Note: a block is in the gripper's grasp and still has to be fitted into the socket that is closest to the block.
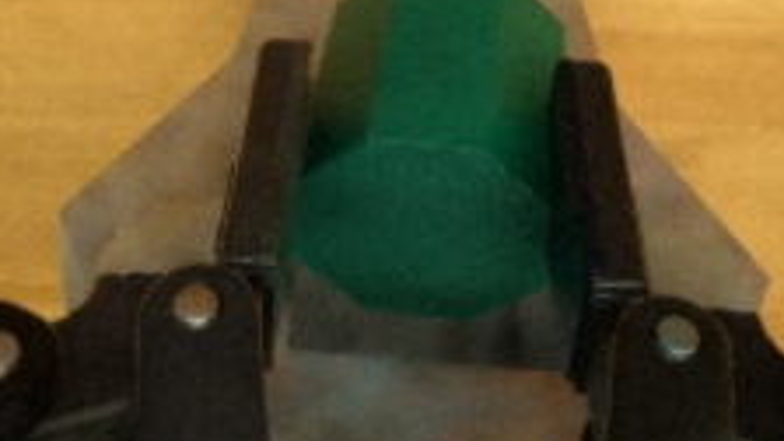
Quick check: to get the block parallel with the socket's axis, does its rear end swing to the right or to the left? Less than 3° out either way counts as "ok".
right

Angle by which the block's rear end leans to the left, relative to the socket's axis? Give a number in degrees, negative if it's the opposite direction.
+7

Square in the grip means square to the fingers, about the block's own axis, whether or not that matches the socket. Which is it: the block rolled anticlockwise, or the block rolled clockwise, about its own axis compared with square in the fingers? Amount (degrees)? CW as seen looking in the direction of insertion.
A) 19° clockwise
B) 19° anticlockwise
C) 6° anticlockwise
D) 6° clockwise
D

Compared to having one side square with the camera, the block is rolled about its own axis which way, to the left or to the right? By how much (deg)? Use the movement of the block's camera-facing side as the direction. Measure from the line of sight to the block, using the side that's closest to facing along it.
4° left

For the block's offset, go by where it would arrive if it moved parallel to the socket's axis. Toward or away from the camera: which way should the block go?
Toward the camera

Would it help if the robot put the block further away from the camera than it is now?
No

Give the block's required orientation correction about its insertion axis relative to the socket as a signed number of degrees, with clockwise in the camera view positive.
-6°

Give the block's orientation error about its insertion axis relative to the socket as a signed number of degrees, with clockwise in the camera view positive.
6°

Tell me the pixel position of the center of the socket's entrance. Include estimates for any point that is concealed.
[425, 243]

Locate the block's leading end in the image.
[430, 213]

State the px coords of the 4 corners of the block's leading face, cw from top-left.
[390, 120], [494, 131], [478, 325], [354, 310]

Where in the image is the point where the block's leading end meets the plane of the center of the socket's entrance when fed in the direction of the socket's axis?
[426, 228]

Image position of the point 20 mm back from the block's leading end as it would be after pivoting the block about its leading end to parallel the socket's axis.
[450, 129]
